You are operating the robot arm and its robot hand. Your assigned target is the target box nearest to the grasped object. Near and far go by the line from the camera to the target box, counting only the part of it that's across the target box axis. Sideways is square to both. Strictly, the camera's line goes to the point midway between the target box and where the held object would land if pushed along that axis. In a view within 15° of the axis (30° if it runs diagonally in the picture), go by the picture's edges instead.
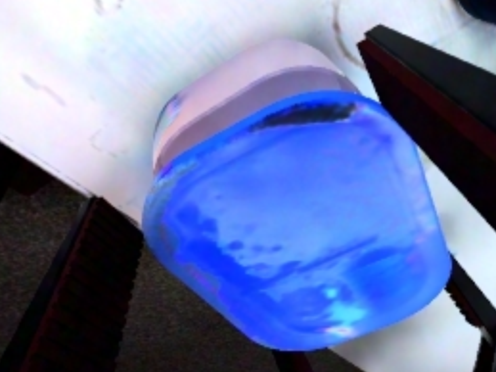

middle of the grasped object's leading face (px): [311, 251]
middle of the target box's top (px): [295, 210]
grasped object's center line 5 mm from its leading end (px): [314, 261]
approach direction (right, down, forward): [-0.19, -0.58, 0.79]
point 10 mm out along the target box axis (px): [302, 225]
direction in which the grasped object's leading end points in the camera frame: [-0.10, -0.61, 0.79]
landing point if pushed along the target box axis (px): [293, 211]
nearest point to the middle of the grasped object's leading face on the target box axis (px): [313, 250]
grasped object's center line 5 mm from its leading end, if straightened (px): [315, 260]
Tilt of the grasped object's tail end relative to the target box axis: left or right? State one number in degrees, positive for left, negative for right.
+5.3
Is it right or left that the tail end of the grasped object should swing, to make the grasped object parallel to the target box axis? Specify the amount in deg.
right, 5.3°
